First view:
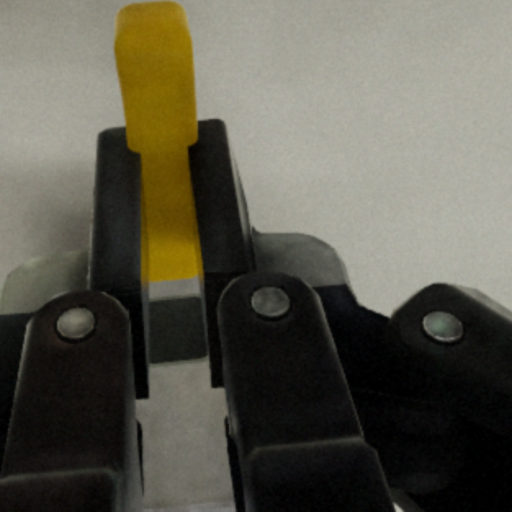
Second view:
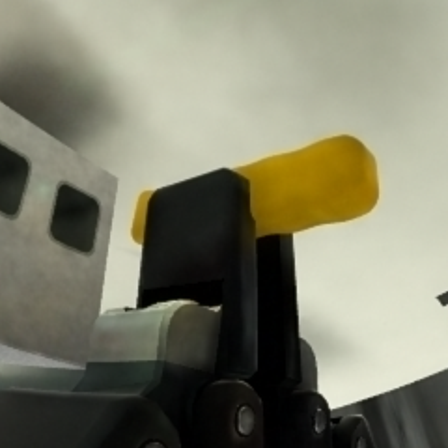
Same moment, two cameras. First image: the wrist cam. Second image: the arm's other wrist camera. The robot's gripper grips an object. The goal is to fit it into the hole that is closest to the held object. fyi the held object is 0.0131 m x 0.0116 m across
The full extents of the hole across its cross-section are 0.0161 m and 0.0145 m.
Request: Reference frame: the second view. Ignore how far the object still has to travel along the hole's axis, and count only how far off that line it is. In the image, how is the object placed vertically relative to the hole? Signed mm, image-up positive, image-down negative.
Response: -5 mm
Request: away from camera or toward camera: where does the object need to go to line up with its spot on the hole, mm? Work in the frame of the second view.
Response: away from camera, 3 mm
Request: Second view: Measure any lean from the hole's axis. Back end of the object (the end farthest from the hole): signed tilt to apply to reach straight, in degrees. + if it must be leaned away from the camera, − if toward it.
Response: 2.5°
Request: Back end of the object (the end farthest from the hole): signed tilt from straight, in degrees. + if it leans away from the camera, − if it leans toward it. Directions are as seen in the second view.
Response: -2.5°
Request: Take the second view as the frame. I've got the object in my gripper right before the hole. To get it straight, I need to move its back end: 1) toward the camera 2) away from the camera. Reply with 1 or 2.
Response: 2
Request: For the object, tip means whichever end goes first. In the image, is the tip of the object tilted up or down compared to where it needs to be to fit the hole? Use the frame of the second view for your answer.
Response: up
